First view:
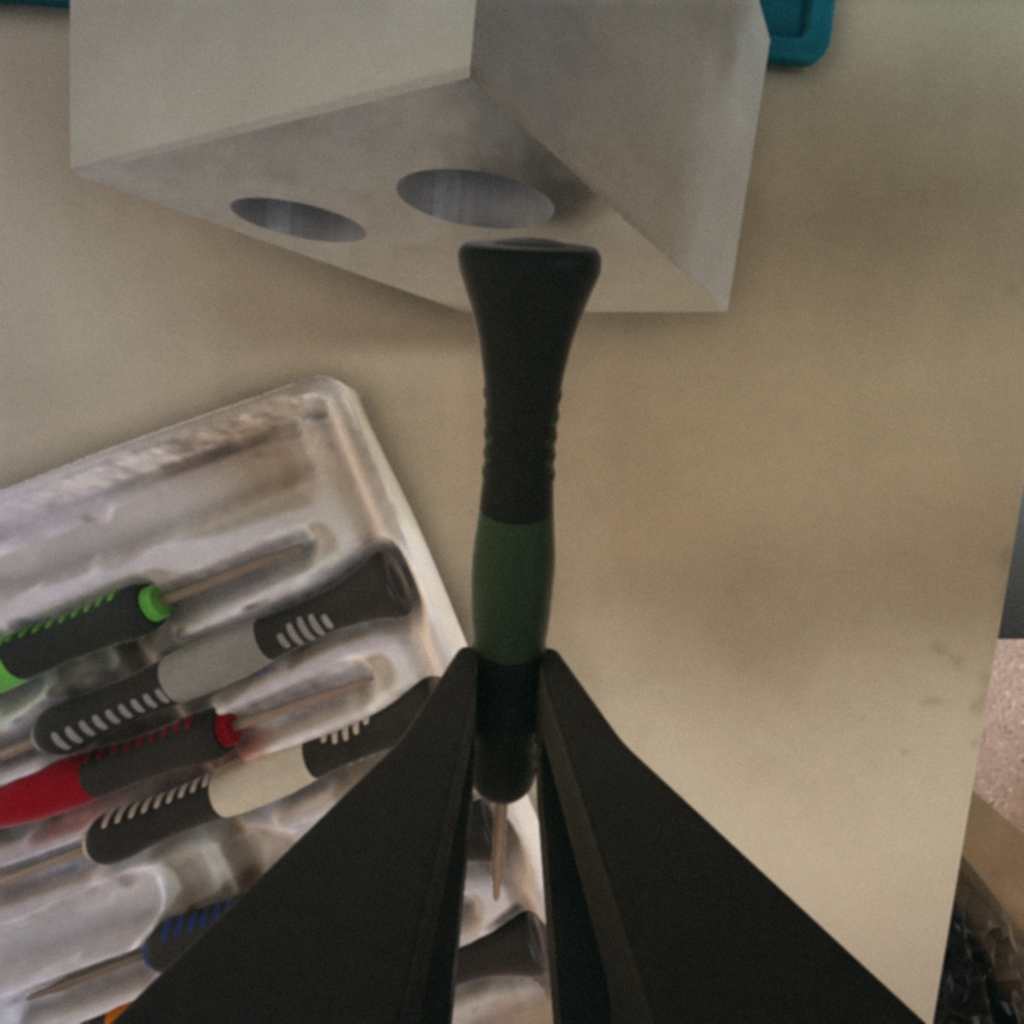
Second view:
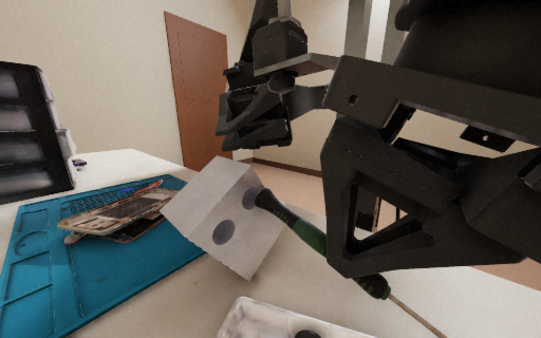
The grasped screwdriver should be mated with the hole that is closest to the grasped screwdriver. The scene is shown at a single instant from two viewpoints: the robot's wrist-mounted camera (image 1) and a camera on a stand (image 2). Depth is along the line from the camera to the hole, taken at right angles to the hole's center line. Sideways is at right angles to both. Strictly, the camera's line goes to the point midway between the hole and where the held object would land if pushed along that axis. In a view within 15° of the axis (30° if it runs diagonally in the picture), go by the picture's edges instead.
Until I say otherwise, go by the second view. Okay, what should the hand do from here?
Tilt the grasped screwdriver's tail end 13° toward the top of the picture and 14° nearer to the camera, pivoting on its leading end. Move the grasped screwdriver 4.8 mm toward the bottom of the picture and 5.3 mm nearer to the camera. Then slide it straight in.
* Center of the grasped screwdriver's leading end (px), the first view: (530,237)
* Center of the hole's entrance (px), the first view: (476,202)
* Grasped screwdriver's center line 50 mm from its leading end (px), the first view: (513,577)
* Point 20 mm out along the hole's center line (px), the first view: (460,368)
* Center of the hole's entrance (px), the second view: (251,198)
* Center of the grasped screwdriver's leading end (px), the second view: (260,195)
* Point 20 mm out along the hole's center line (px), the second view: (269,206)
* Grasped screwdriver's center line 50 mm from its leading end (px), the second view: (311,235)
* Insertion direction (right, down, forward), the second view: [-0.73, -0.19, 0.66]
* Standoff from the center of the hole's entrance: 3.5 mm
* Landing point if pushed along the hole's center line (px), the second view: (257,194)
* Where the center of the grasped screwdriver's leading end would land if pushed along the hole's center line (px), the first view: (533,207)
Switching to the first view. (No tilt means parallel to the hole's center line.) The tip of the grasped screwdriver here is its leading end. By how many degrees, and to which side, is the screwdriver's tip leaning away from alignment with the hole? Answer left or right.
4 degrees, left
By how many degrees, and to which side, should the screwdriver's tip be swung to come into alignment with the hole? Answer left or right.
4 degrees, right
